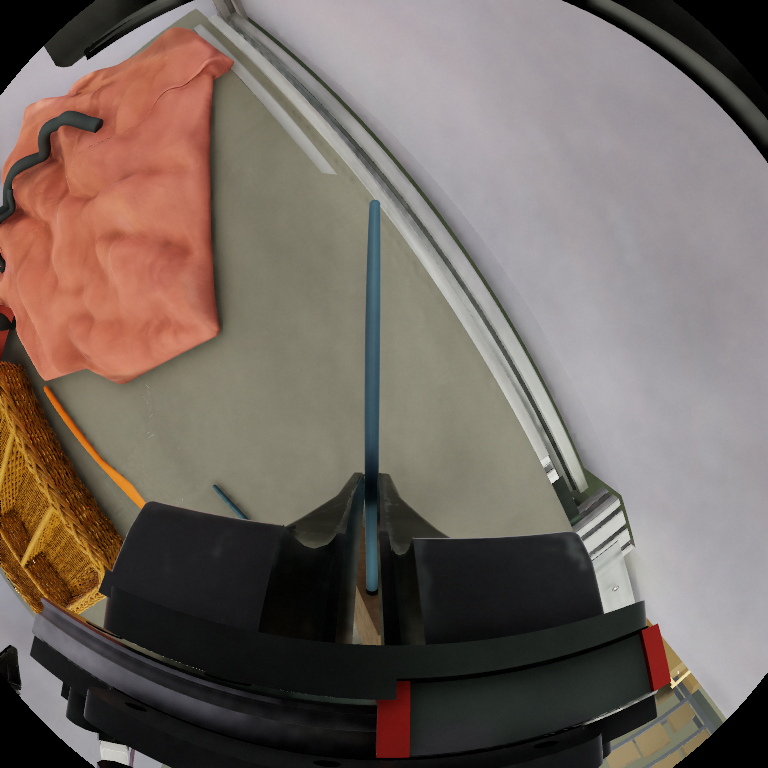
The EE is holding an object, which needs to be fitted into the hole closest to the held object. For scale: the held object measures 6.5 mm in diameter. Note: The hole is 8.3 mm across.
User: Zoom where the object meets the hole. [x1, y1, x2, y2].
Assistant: [330, 530, 430, 630]
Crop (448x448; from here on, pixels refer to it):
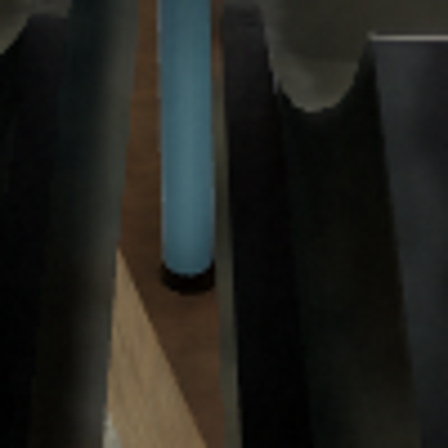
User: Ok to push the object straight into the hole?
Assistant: No. Swing the object's back end 11.3 deg away from the viewer, pivoting on its leading end. Then push it straight in.
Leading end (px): [188, 259]
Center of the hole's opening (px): [189, 273]
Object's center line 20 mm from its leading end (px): [187, 173]
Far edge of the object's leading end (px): [188, 240]
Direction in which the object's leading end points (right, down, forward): [-0.02, 0.94, 0.35]
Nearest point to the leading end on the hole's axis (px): [189, 259]
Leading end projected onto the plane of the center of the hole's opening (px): [188, 273]
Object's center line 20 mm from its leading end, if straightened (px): [189, 151]
